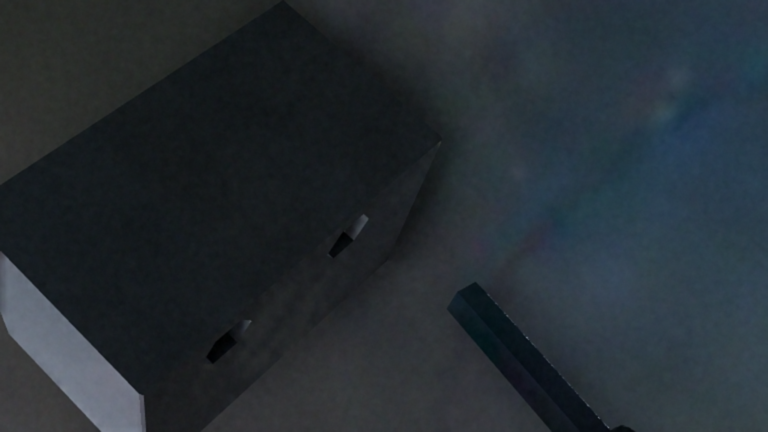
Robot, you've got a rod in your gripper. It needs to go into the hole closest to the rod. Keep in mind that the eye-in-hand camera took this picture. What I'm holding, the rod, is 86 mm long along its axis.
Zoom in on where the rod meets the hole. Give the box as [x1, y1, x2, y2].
[300, 40, 690, 430]
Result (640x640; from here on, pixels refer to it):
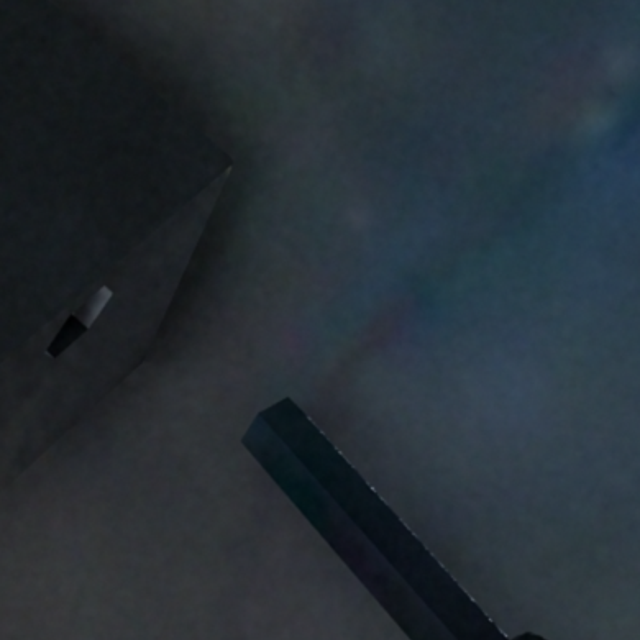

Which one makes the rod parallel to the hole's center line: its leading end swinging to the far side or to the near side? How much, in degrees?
near side, 20°

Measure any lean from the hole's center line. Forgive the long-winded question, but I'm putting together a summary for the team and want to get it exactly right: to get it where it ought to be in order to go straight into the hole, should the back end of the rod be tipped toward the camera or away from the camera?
Away

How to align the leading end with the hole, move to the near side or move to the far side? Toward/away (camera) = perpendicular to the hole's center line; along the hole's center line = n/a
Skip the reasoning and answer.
near side

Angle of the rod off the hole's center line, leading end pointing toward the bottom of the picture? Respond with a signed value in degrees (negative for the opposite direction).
-6

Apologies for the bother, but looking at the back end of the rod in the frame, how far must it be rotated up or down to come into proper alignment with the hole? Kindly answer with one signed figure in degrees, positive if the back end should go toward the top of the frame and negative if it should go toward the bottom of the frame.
+6°
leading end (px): (270, 424)
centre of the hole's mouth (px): (79, 322)
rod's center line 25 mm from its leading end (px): (425, 600)
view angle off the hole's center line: 77°
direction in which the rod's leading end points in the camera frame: [-0.56, -0.64, 0.53]
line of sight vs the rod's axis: 65°
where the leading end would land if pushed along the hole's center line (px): (119, 287)
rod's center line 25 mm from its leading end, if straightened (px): (451, 588)
